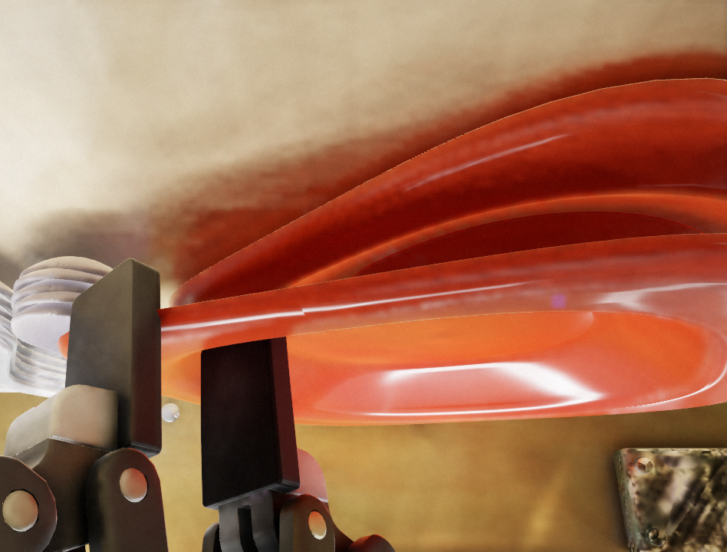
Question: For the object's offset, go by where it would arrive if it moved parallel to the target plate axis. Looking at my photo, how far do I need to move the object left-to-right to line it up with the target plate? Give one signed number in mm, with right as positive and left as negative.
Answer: +25 mm
